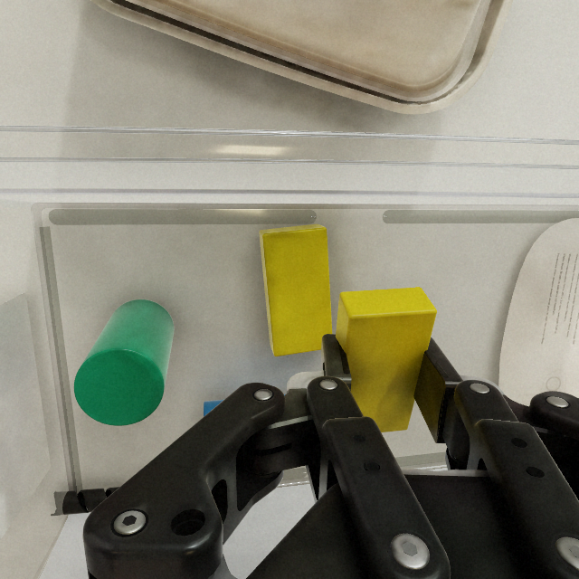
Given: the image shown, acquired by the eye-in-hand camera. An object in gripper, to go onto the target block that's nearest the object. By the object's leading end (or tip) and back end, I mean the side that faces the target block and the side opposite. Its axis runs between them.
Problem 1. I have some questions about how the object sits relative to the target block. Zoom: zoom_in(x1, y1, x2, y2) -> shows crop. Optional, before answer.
zoom_in(190, 130, 510, 450)
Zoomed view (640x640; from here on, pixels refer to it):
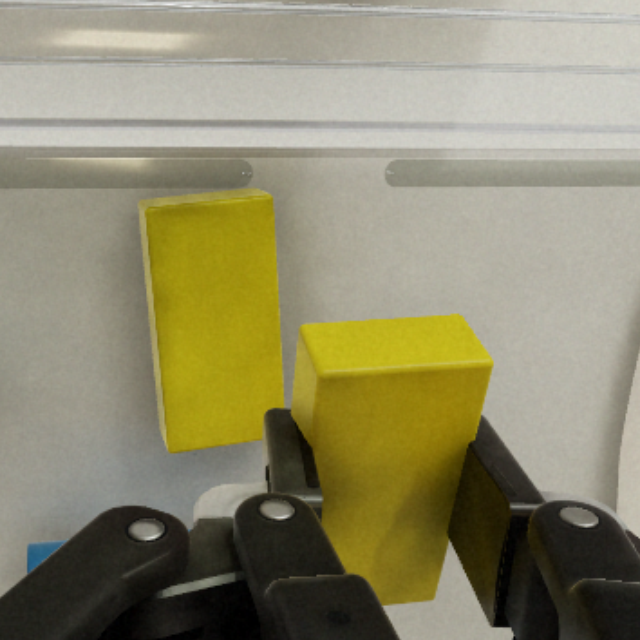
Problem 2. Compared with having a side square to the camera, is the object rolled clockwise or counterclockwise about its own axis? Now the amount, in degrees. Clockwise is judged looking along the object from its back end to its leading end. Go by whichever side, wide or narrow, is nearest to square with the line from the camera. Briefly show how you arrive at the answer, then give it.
Across its leading end, its midline runs from (285, 452) to (434, 439)
Square to the camera, that would run from (289, 474) to (433, 416)
So it's rolled about 24° clockwise
Answer: Clockwise, 24°
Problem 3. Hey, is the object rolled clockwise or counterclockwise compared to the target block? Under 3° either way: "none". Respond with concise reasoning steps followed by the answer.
Across its leading end, its midline runs from (285, 452) to (434, 439)
Matched to the target block, that would run from (285, 454) to (435, 437)
So it's rolled about 2° clockwise
Answer: none
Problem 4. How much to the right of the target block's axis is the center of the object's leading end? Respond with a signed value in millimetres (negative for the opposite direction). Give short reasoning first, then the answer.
Leading end at (360, 446), target block at (220, 329)
Gap along the axis ≈ 44.5 mm
Pushed straight on, it lands at (293, 371)
Its miss has a component of 74.5 px right
Scale that way ≈ 4.1 px/mm
Offset = 74.5 / 4.1 = 18.2 mm
Answer: 18.2
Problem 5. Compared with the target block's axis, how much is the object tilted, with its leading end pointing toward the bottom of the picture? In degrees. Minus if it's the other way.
-18
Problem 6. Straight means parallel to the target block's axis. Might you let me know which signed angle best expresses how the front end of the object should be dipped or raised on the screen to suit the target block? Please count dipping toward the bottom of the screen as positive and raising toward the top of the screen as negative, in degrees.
+18°
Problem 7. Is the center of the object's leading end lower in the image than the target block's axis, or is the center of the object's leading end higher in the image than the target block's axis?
Lower
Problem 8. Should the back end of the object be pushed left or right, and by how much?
Right, 3°
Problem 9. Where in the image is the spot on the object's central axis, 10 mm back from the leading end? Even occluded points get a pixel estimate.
(376, 482)
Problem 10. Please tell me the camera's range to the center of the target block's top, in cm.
20.4 cm
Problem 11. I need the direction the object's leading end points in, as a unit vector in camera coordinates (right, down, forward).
[-0.13, -0.55, 0.82]
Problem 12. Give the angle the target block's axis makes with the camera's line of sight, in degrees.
20°
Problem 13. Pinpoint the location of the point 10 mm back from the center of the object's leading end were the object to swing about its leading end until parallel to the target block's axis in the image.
(380, 468)
